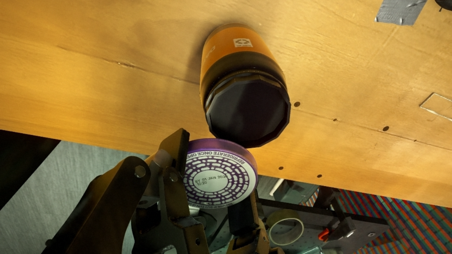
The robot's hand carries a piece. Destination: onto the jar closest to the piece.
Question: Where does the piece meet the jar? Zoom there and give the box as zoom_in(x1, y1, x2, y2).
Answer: zoom_in(130, 34, 350, 254)
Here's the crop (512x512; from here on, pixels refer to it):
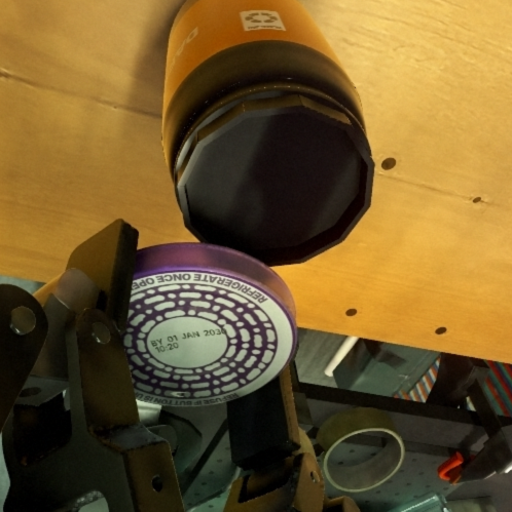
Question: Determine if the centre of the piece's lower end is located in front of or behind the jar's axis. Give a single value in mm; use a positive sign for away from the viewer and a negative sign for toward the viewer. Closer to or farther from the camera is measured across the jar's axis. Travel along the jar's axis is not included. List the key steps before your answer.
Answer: Leading end at x=187, y=322, jar at x=276, y=196
Gap along the axis ≈ 18.7 mm
Pushed straight on, it lands at x=187, y=279
Its miss has a component of 73.3 px away from the viewer
Scale that way ≈ 2.37 px/mm
Offset = 73.3 / 2.37 = 30.9 mm
Answer: 30.9
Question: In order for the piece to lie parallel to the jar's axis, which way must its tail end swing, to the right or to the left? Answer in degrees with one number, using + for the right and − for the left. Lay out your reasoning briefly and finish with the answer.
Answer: Leading end at x=187, y=322
10 mm back along its center line: x=187, y=348
If it were straight, that would be at x=187, y=348
The difference has a component of 0.6 px to the left
At about 3.4 px/mm, that's 0.6 / 3.4 = 0.2 mm
Its tail end leans asin(0.2 / 10) = 1° that way, so its leading end points to the right
Answer: 1
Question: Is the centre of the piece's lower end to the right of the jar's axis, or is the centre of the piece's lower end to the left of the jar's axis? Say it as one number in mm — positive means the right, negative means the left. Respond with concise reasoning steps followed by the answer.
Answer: Leading end at x=187, y=322, jar at x=276, y=196
Gap along the axis ≈ 18.7 mm
Pushed straight on, it lands at x=187, y=279
Its miss has a component of 96.6 px to the left
Scale that way ≈ 3.13 px/mm
Offset = 96.6 / 3.13 = 30.9 mm
Answer: -30.9
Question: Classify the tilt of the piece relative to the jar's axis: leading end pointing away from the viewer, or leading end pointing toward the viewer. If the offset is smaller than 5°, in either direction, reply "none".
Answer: none
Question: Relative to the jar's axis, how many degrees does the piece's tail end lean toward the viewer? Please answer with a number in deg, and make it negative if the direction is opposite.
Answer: -1
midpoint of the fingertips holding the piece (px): x=190, y=290
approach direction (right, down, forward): [-0.06, -0.61, 0.79]
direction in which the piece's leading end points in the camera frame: [-0.04, -0.62, 0.78]
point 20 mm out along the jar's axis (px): x=287, y=239
